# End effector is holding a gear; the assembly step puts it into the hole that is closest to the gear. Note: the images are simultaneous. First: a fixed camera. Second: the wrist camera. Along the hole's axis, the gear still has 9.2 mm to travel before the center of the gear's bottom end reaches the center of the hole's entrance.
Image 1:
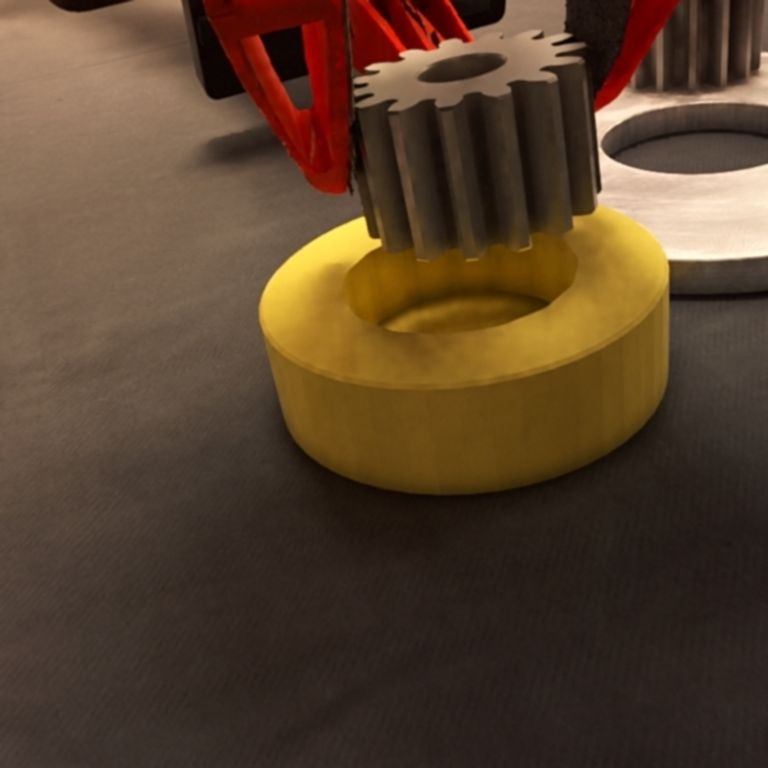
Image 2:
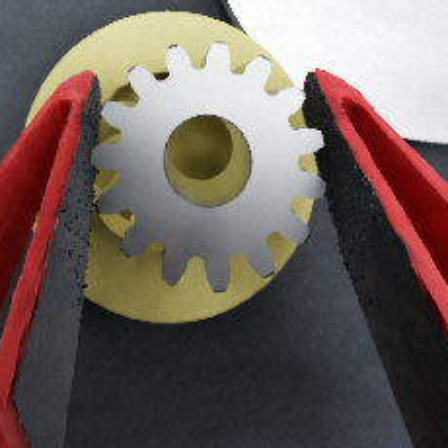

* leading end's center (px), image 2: [200, 145]
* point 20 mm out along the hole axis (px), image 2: [172, 174]
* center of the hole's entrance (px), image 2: [169, 158]
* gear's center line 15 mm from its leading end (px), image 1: [470, 129]
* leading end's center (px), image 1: [482, 209]
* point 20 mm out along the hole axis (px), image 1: [445, 168]
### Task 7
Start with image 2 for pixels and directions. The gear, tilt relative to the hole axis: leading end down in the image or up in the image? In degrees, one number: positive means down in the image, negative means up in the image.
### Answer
2
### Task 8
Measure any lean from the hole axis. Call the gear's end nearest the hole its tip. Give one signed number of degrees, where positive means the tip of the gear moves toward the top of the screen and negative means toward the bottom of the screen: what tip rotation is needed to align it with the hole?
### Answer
2
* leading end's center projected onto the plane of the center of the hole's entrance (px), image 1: [487, 255]
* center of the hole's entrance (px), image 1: [457, 272]
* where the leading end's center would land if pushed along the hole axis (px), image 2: [196, 140]
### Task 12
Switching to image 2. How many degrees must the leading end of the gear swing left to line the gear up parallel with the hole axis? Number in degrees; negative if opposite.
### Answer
3
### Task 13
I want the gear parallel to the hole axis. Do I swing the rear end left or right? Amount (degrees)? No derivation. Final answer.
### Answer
3 degrees right
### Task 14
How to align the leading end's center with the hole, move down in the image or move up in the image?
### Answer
down
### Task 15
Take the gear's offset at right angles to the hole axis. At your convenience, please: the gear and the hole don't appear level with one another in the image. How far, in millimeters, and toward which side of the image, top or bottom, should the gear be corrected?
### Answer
Toward the bottom, 4 mm
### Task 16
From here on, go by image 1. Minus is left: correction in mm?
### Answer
-6 mm
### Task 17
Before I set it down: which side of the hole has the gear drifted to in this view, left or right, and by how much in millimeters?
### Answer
Right, 6 millimeters
